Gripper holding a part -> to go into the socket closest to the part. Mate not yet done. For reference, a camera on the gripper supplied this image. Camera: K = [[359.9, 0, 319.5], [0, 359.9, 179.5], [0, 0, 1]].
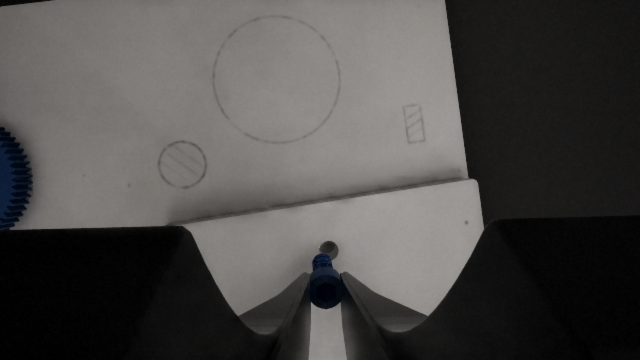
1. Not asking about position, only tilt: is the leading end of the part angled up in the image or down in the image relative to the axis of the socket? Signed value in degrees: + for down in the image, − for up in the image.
-7

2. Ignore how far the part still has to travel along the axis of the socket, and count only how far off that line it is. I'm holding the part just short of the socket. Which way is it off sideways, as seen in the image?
Left.

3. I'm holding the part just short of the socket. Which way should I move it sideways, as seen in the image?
Right.

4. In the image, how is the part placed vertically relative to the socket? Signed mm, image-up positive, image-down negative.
-1.5 mm

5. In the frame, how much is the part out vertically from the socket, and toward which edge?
1.5 mm, toward the bottom edge

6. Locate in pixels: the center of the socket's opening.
[328, 250]

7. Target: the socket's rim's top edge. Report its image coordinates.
[328, 241]

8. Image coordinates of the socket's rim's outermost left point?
[318, 250]

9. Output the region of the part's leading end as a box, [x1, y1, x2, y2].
[312, 252, 331, 271]

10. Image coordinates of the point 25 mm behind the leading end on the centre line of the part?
[325, 288]

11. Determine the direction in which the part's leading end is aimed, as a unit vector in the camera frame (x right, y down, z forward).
[-0.05, -0.14, 0.99]
